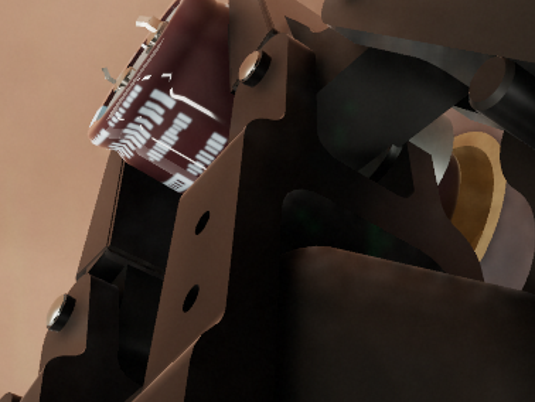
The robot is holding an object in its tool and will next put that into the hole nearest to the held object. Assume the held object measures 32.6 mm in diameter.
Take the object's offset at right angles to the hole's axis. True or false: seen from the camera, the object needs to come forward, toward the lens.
True
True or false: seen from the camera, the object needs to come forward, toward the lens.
True
